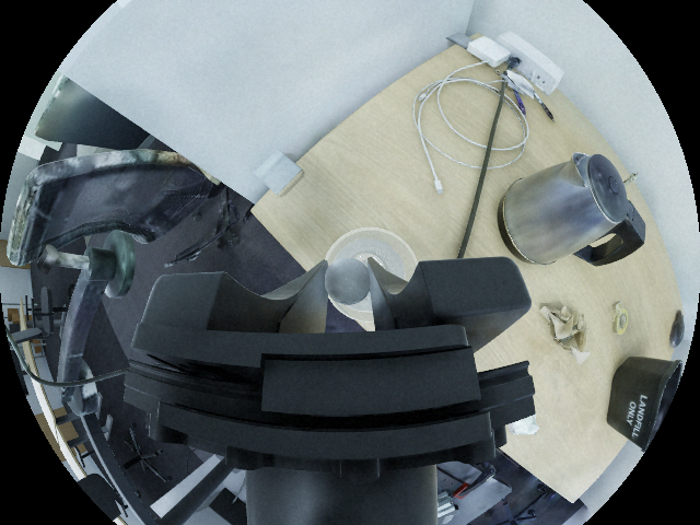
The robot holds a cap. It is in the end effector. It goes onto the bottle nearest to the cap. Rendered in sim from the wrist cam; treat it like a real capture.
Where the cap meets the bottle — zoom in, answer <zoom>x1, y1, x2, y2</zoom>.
<zoom>290, 230, 410, 350</zoom>
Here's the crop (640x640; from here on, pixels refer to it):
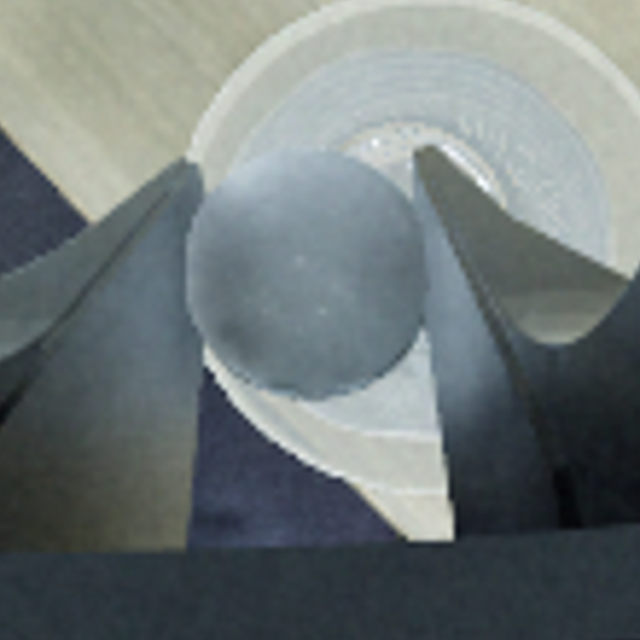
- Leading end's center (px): (310, 275)
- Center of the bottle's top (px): (404, 225)
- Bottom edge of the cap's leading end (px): (310, 400)
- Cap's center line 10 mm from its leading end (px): (305, 270)
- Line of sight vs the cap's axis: 5°
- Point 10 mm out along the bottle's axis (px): (400, 220)
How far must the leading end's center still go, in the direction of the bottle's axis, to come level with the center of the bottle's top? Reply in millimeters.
Hard to tell from nearly end-on: probably 0 to 12 mm. A look from the side would help.
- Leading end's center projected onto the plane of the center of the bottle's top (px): (318, 276)
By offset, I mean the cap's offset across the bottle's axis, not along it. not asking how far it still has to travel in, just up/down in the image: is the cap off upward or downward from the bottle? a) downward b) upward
a
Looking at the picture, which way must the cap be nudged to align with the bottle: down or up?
Up
